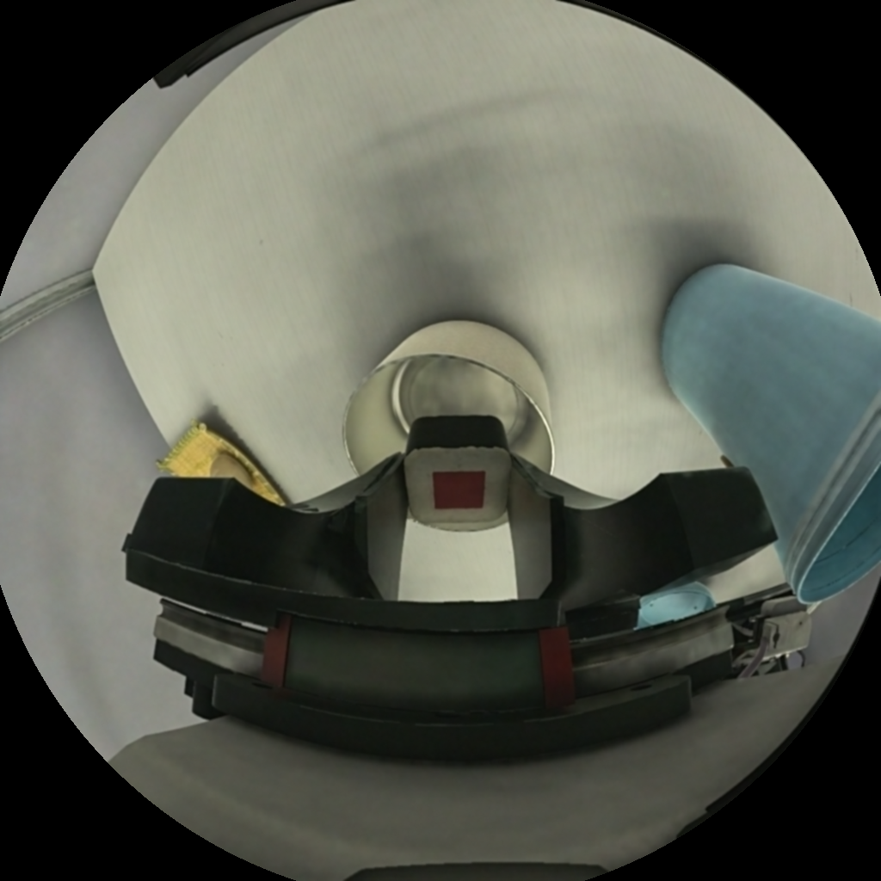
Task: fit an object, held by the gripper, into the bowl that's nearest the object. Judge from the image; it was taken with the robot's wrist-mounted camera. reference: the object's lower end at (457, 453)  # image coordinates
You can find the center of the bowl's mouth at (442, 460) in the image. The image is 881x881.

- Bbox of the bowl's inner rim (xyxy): [344, 357, 550, 530]

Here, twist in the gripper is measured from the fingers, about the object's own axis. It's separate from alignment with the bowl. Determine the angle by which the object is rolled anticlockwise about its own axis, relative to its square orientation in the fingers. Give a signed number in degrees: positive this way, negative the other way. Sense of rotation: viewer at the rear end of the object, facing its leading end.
-1
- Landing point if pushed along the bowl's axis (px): (460, 442)
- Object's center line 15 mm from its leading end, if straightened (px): (450, 473)
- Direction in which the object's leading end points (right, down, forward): [0.02, -0.56, 0.83]

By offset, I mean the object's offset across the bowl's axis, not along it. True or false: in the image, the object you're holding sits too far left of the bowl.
False

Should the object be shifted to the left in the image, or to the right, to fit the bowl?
It should be shifted to the left.
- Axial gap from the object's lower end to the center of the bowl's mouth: 8.9 mm
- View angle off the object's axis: 37 degrees

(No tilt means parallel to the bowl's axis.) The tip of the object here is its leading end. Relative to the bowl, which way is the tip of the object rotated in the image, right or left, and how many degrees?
Left, 11 degrees

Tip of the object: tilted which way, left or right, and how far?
11° to the left
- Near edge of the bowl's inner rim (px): (473, 363)

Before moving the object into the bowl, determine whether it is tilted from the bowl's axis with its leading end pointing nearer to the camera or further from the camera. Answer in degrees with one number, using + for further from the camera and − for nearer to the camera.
4

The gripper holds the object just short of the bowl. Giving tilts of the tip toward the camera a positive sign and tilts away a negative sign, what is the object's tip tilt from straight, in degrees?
-4°
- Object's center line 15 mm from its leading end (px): (457, 474)

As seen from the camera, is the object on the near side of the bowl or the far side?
near
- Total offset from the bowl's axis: 15.7 mm
